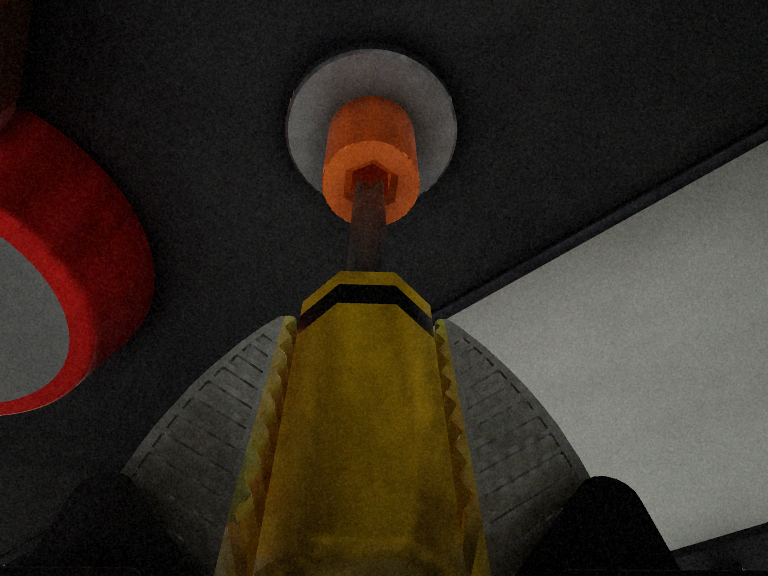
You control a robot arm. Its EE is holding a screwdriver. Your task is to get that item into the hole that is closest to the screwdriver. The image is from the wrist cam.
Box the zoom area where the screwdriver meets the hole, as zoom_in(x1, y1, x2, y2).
zoom_in(270, 130, 410, 270)
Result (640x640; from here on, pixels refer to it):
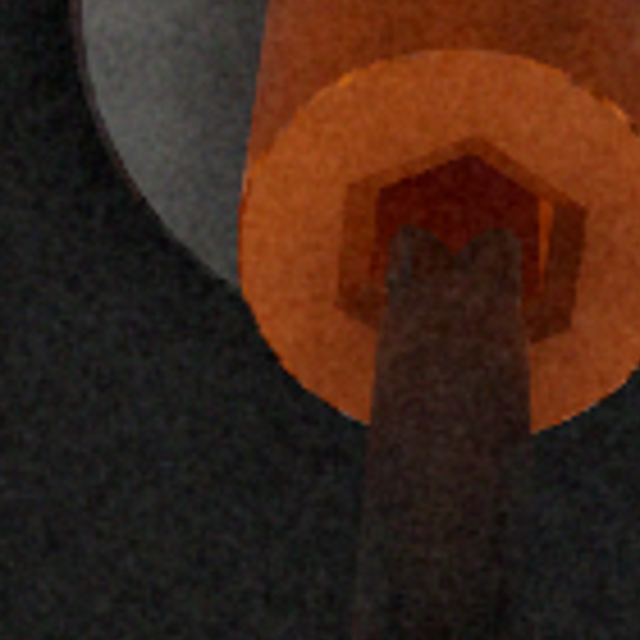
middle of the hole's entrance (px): (460, 258)
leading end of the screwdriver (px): (454, 275)
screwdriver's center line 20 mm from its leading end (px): (450, 417)
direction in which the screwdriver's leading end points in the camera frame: [-0.01, -0.53, 0.85]
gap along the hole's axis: 1.9 mm
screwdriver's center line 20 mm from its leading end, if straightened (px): (451, 455)
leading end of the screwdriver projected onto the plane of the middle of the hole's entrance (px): (454, 260)
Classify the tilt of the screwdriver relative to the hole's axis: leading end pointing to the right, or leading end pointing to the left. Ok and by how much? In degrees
0°
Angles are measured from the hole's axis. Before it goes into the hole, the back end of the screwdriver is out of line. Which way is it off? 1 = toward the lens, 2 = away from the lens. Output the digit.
1
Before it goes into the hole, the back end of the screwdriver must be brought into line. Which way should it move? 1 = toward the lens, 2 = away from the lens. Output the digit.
2
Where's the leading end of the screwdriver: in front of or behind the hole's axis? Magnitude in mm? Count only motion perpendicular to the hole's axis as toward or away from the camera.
0.1 mm behind
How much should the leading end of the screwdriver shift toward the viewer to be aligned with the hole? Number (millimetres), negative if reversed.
0.1
